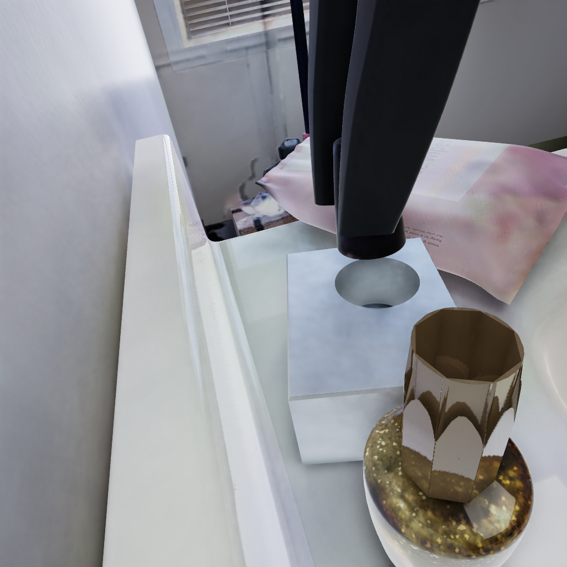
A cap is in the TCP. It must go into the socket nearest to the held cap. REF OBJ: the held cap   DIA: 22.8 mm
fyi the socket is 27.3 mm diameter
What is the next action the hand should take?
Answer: Swing the cap's tail end 4° right and 6° towards the camera, pivoting on its leading end. Shift the cap 11.0 mm towards the camera. Then push it straight in.
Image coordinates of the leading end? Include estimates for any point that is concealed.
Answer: [371, 244]
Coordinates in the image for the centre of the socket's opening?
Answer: [376, 280]
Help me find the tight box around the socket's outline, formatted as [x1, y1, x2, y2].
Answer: [334, 257, 419, 308]
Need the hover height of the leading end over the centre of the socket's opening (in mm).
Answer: 7.2
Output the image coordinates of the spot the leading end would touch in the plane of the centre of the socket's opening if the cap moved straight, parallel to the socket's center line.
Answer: [371, 261]
